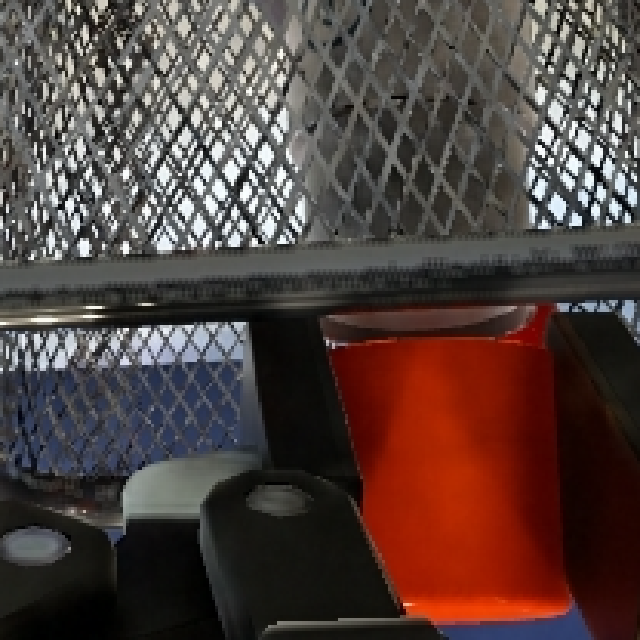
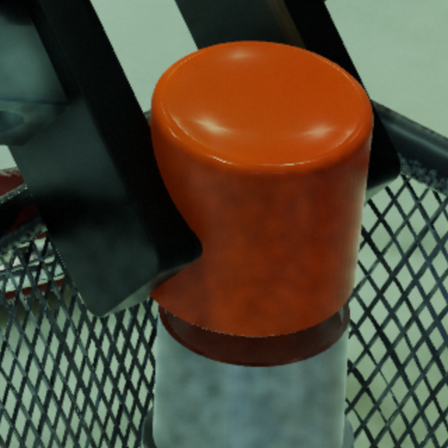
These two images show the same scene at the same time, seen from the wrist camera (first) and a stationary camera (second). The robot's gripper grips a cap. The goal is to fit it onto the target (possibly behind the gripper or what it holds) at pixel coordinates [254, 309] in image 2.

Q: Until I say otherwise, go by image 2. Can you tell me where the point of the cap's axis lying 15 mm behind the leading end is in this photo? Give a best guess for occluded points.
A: [255, 170]
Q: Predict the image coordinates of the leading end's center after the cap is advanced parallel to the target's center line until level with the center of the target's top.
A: [243, 304]
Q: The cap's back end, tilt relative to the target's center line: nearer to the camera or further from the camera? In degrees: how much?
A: 3° nearer
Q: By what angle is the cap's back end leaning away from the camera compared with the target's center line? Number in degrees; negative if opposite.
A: -3
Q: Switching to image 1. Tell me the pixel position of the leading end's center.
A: [421, 365]
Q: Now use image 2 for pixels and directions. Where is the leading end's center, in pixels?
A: [245, 268]
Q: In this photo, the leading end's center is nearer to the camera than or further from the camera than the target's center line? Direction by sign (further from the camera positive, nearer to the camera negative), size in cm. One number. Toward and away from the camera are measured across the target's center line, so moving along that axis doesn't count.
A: 0.10
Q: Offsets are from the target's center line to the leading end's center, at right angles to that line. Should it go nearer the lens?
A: Yes
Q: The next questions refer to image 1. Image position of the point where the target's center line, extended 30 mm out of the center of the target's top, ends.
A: [435, 611]
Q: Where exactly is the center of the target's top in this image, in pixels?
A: [420, 319]
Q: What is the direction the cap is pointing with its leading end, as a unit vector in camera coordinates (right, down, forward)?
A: [0.00, -0.97, 0.23]
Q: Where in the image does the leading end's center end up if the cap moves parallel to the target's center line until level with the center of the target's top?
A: [419, 314]
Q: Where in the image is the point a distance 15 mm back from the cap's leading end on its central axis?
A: [428, 512]
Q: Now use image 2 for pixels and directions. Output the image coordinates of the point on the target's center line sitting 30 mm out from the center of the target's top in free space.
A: [263, 105]
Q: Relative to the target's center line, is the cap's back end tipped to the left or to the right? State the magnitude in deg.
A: 3° right
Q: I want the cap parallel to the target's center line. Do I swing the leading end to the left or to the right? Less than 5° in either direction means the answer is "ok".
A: ok
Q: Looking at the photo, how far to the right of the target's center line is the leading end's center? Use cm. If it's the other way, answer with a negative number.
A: -0.13
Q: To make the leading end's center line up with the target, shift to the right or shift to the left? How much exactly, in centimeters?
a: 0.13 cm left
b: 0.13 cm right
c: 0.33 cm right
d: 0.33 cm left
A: b
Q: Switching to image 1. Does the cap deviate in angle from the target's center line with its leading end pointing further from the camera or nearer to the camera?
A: nearer
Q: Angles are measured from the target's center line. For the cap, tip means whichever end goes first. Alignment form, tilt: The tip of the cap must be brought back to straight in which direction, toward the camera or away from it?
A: The tip must be brought back 4° away from the camera.
